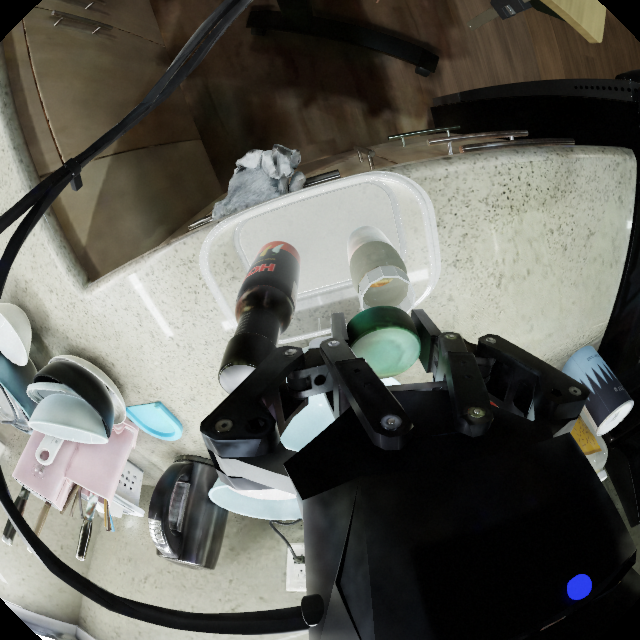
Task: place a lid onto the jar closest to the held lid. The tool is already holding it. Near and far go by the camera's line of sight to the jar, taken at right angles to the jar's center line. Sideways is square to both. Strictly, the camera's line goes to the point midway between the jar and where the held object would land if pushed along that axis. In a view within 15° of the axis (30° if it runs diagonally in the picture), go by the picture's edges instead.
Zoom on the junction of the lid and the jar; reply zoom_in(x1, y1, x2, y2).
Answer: zoom_in(300, 250, 440, 390)
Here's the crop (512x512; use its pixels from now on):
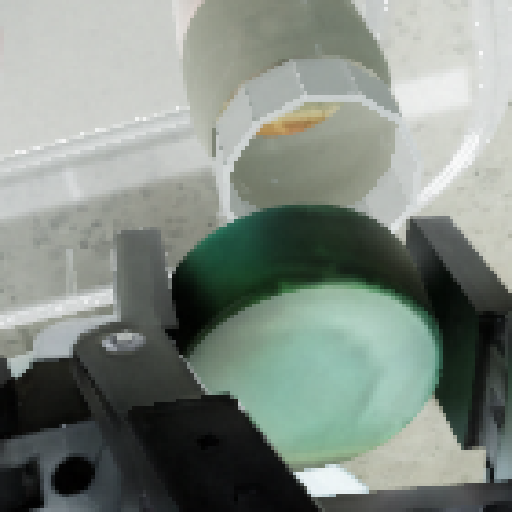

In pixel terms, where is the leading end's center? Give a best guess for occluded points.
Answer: (288, 307)

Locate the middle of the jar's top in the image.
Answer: (323, 184)

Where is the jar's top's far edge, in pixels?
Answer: (346, 263)

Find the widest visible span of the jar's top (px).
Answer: 206 px

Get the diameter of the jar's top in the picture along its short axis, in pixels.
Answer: 170 px

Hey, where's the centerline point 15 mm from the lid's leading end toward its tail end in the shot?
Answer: (304, 375)

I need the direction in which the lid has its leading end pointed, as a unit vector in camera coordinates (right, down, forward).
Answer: [-0.01, -0.63, 0.78]

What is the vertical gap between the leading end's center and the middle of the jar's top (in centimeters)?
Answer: 2.72 cm

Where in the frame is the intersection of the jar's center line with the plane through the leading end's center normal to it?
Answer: (356, 278)

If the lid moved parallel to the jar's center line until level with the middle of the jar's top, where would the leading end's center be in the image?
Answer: (263, 211)

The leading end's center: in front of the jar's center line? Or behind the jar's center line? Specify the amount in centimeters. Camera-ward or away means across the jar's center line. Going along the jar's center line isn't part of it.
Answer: behind, 0.15 cm

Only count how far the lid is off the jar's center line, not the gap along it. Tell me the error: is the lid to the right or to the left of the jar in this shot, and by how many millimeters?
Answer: To the left, 11.6 millimeters

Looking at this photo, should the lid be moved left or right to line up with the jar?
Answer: It should be moved right.
